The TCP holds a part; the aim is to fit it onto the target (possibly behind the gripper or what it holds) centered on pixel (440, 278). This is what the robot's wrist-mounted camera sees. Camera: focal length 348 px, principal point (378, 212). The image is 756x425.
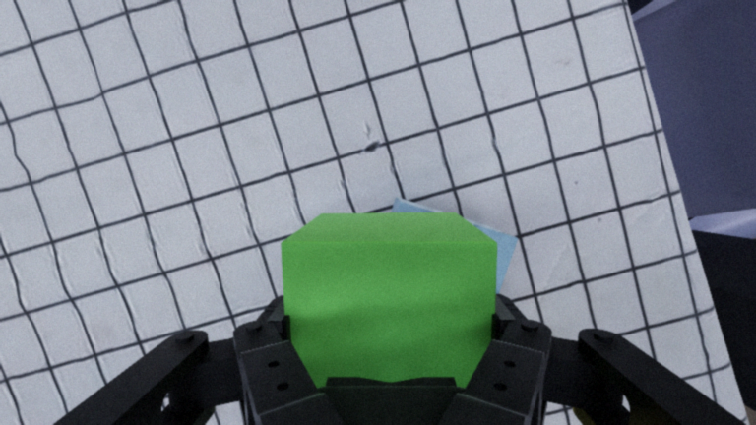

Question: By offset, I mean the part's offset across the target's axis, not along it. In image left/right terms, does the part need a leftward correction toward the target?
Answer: No

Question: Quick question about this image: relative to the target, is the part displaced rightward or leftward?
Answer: It's displaced leftward.

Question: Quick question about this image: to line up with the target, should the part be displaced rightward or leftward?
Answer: It should be displaced rightward.

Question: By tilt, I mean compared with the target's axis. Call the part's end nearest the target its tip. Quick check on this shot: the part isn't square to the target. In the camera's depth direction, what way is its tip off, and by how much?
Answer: Toward the camera, 3°

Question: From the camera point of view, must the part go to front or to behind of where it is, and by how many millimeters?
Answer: To behind, 12.7 mm

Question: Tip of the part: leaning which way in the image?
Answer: Right

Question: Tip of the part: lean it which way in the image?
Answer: Left

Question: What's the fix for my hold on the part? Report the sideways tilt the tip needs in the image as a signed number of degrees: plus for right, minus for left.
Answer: -2°

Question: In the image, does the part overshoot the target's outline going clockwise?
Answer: No.
